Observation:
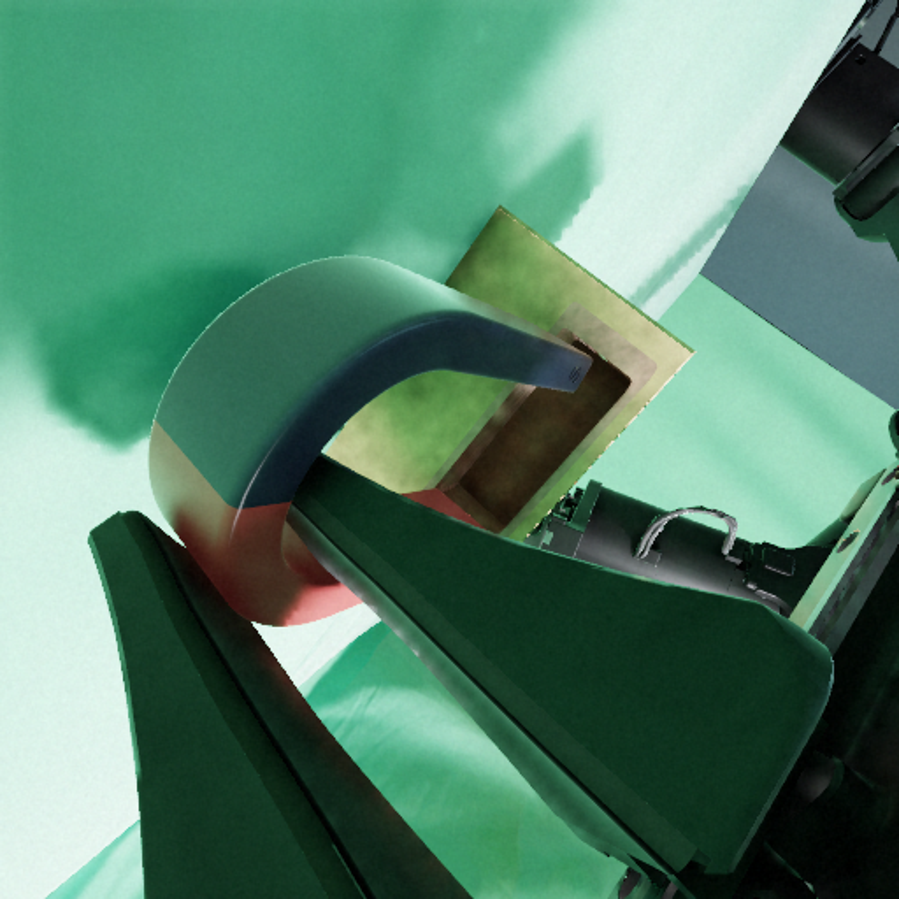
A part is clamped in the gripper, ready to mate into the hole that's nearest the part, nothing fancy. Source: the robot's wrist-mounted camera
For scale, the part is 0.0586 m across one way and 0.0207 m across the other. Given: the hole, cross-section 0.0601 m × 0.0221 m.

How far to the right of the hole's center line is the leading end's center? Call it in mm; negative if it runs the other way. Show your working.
Leading end at (499,444), hole at (521,444)
Gap along the axis ≈ 8.8 mm
Pushed straight in, it lands at (507,441)
Its miss has a component of 14.3 px left
Scale that way ≈ 3.71 px/mm
Offset = 14.3 / 3.71 = 3.9 mm
Answer: -3.9
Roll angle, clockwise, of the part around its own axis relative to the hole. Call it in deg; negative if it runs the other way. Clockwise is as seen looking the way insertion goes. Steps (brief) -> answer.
Across its leading end, its midline runs from (447,535) to (560,338)
Matched to the hole, that would run from (436,524) to (574,348)
So it's rolled about 8° counterclockwise
Answer: -8
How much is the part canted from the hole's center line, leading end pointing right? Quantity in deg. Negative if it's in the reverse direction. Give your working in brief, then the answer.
Leading end at (499,444)
50 mm back along its center line: (361,450)
If it were straight, that would be at (422,472)
The difference has a component of 65.4 px left
At about 5.5 px/mm, that's 65.4 / 5.5 = 11.9 mm
Its tail end leans asin(11.9 / 50) = 14° that way, so its leading end points right
Answer: +14
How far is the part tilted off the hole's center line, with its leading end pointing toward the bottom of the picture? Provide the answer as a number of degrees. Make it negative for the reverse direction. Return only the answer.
+3
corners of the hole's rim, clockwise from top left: (564,326), (635,381), (483,552), (425,498)
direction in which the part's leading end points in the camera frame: [0.55, -0.03, 0.83]
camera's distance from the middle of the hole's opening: 13.7 cm
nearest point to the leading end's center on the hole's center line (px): (514,447)
